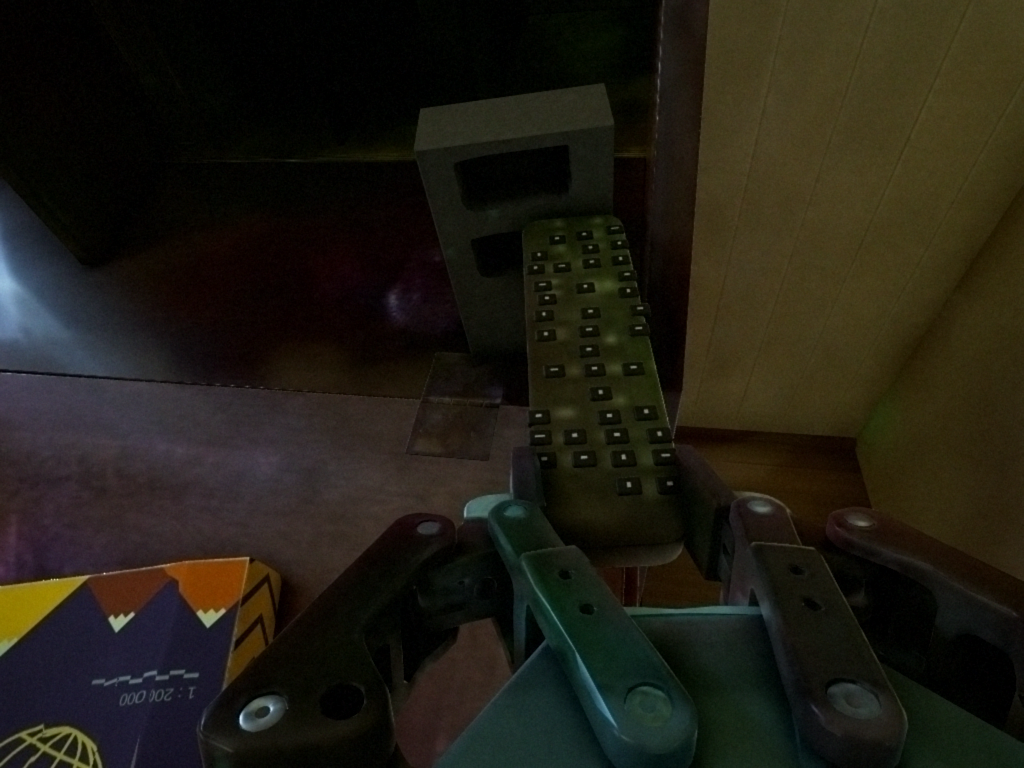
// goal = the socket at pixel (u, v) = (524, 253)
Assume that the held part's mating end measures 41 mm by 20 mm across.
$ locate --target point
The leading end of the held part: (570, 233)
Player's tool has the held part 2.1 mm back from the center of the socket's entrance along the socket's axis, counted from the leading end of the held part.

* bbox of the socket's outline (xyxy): [469, 224, 576, 279]
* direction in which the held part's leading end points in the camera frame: [-0.02, -0.78, 0.63]
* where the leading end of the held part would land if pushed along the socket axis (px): (570, 230)

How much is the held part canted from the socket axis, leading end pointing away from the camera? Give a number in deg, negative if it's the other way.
1

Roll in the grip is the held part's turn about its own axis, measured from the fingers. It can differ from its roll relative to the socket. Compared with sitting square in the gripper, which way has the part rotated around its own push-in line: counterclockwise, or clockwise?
It has rotated counterclockwise, by 7 degrees.

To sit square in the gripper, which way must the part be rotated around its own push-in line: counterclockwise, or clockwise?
It must be rotated clockwise, by 7 degrees.
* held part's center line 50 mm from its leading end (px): (581, 316)

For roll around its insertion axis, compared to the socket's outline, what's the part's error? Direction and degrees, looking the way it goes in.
Clockwise 2°

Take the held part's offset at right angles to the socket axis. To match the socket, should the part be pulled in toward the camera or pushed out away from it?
Pushed out

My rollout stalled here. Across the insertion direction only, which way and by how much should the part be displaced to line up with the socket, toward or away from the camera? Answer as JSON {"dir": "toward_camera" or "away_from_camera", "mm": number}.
{"dir": "away_from_camera", "mm": 9.3}
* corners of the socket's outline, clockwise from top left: (469, 236), (574, 224), (576, 268), (479, 279)
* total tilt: 1 degree
